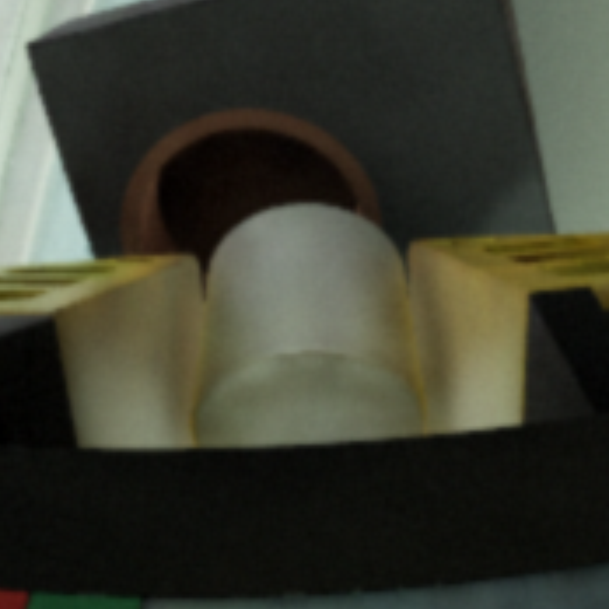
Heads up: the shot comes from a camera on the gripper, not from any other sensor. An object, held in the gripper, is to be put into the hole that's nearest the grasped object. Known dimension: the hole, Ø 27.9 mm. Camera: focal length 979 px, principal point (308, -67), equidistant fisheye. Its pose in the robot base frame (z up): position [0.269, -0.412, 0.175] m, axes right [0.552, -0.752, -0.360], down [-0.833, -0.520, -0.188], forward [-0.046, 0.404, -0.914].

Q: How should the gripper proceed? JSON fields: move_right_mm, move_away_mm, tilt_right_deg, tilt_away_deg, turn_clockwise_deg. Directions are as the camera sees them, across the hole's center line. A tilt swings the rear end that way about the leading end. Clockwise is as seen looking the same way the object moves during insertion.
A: {"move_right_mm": -7.3, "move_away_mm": -4.6, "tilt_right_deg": -2, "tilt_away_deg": -14, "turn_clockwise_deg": 0}
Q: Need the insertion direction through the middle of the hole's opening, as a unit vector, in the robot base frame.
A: [0.00, 0.43, -0.90]
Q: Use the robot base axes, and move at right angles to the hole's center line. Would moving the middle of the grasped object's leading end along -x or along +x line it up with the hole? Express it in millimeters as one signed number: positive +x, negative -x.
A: 0
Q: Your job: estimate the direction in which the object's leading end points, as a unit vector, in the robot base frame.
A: [0.19, 0.55, -0.81]
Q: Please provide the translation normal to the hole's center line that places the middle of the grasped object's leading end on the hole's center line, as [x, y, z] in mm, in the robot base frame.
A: [0.5, 7.8, 3.7]
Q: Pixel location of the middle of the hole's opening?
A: (250, 235)
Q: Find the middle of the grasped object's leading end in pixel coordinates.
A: (306, 285)
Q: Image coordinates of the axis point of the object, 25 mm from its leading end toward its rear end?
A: (309, 430)
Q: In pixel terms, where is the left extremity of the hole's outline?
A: (138, 224)
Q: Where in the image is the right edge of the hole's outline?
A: (362, 244)
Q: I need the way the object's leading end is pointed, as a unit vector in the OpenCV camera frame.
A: [-0.01, -0.29, 0.96]
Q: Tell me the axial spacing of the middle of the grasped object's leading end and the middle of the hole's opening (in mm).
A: 4 mm
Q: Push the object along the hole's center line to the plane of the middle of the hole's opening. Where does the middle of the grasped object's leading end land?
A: (306, 273)
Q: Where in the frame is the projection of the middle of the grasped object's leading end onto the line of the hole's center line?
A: (248, 246)
